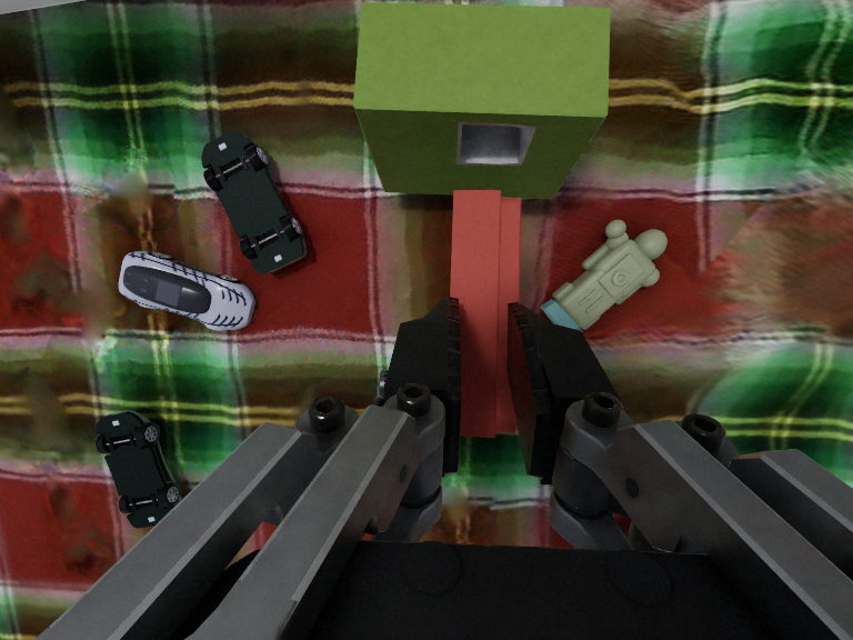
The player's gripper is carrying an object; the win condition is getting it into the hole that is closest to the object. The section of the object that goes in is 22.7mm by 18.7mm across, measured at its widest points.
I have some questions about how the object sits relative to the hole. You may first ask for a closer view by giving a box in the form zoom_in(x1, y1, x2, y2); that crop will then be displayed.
zoom_in(260, 50, 750, 540)
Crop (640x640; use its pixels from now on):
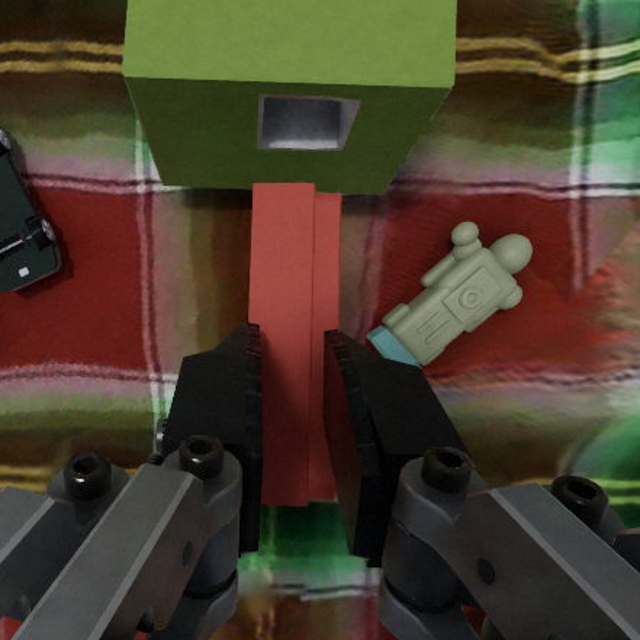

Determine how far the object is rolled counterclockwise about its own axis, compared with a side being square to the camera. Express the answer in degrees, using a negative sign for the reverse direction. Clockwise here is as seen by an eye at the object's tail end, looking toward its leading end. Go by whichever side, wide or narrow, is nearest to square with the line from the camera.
+1

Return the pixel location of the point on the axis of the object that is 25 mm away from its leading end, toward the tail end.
(294, 309)

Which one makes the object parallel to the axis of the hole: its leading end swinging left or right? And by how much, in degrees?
1° right

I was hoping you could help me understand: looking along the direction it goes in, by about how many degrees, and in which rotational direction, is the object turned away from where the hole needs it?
6° counterclockwise

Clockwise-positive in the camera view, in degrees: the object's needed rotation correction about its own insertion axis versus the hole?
6°

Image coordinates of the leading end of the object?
(297, 202)

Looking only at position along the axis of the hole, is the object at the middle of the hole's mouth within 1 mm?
No

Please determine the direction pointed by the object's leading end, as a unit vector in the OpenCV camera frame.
[0.04, -0.99, 0.10]

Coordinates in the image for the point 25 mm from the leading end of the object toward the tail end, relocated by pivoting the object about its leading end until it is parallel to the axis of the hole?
(292, 309)

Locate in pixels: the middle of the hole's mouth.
(304, 125)

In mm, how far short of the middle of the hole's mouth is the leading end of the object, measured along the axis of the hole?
21.3 mm

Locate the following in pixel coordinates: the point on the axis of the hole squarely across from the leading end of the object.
(299, 210)

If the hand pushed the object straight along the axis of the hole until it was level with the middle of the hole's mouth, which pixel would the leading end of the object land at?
(302, 114)

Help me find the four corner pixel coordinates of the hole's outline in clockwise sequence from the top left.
(264, 97), (355, 100), (337, 150), (261, 146)

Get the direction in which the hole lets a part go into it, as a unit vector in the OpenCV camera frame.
[0.06, -0.99, 0.09]

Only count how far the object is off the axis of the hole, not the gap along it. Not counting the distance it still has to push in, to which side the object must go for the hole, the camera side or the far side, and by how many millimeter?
To the far side, 5.6 mm.
